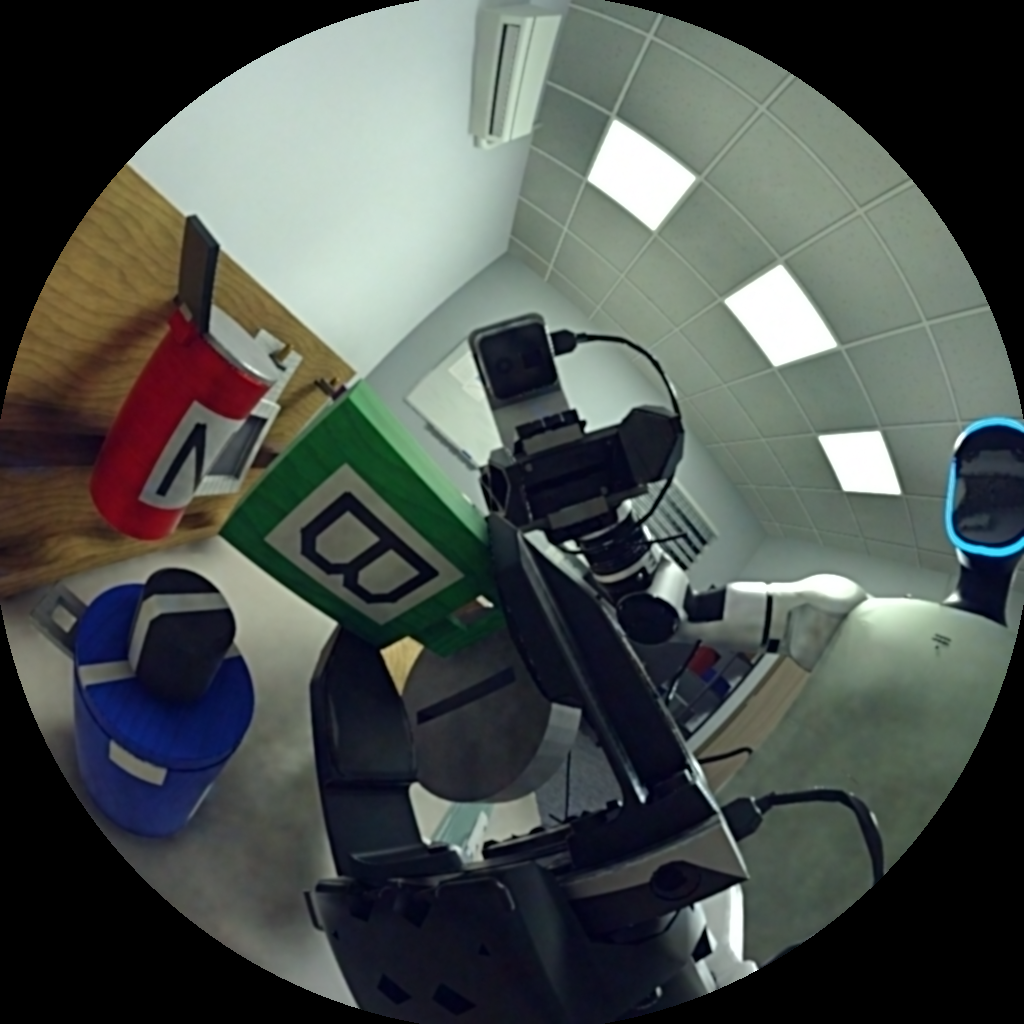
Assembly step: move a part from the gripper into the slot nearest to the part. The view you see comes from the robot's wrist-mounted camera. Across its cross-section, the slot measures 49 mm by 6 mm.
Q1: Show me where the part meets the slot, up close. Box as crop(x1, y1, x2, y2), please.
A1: crop(150, 310, 760, 920)
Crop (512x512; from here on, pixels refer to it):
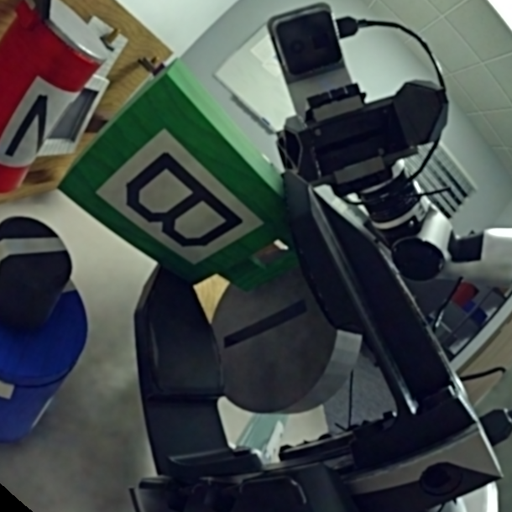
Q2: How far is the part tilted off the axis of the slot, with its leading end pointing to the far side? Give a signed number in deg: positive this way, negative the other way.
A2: 5.3
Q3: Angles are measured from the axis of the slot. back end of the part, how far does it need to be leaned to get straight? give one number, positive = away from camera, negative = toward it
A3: +5.3°
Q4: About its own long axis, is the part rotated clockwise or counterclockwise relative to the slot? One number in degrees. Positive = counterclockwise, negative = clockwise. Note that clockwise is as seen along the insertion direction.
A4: 2.2
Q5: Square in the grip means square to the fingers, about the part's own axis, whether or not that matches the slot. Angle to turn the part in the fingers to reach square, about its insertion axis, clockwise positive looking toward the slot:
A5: -2.3°
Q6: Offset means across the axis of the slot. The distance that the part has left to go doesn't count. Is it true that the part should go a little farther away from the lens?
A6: Yes
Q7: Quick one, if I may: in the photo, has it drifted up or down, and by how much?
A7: Up, 28.1 mm
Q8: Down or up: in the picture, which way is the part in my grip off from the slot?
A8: up
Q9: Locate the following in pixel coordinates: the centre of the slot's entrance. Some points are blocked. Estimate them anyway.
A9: [260, 326]
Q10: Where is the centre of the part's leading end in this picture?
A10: [290, 267]
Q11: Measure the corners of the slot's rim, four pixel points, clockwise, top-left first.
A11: [223, 337], [304, 298], [307, 311], [224, 348]
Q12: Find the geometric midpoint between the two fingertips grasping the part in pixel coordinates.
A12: [224, 211]
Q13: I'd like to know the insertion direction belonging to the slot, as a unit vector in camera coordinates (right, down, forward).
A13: [0.61, 0.57, 0.56]
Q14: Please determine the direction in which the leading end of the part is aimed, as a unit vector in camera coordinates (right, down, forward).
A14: [0.51, 0.63, 0.59]
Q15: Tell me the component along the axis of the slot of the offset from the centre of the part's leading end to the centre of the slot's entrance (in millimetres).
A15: 5.6
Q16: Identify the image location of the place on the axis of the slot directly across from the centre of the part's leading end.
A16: [251, 323]
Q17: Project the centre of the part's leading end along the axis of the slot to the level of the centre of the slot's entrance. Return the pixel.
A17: [298, 272]
